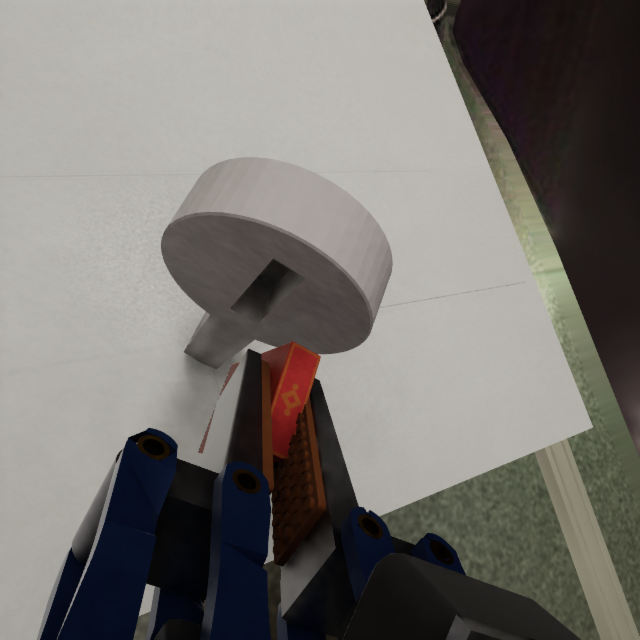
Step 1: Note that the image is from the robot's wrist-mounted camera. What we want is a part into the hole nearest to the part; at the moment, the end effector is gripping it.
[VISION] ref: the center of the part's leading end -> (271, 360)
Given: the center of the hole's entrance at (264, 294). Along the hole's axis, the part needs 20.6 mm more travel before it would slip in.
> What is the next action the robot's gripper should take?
Tilt the part's back end 5° to the left and 2° toward the viewer, pivoting on its leading end. Turn it 9° anticlockwise, as seen from its back end. Shift the part 11.3 mm to the left. Then guide it straight in.
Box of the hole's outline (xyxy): [230, 258, 305, 323]
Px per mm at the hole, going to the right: 3.0
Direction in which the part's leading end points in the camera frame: [0.27, -0.86, 0.43]
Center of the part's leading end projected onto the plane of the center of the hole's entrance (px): (294, 309)
